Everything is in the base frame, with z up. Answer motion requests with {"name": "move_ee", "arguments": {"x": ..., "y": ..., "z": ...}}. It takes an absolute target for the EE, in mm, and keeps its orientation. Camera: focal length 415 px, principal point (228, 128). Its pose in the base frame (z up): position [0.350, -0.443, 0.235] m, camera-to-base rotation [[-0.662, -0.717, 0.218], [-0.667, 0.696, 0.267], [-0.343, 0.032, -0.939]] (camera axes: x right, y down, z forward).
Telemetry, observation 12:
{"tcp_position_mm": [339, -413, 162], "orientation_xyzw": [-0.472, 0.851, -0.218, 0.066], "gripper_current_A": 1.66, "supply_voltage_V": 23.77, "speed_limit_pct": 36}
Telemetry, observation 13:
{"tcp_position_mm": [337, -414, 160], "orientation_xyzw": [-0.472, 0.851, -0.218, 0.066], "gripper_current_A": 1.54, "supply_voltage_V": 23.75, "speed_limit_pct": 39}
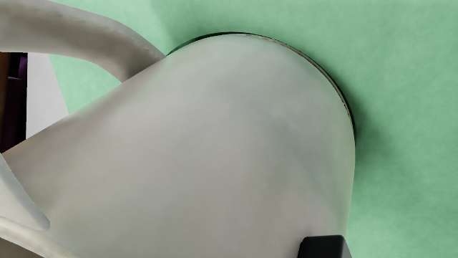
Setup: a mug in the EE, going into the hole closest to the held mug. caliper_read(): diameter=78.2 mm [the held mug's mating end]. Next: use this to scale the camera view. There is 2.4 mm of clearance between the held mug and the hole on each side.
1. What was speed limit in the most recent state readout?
39%
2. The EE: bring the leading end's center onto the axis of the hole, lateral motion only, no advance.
{"name": "move_ee", "arguments": {"x": 337, "y": -410, "z": 158}}
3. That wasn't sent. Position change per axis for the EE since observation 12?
[-2, -1, -2]
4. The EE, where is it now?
[337, -414, 160]
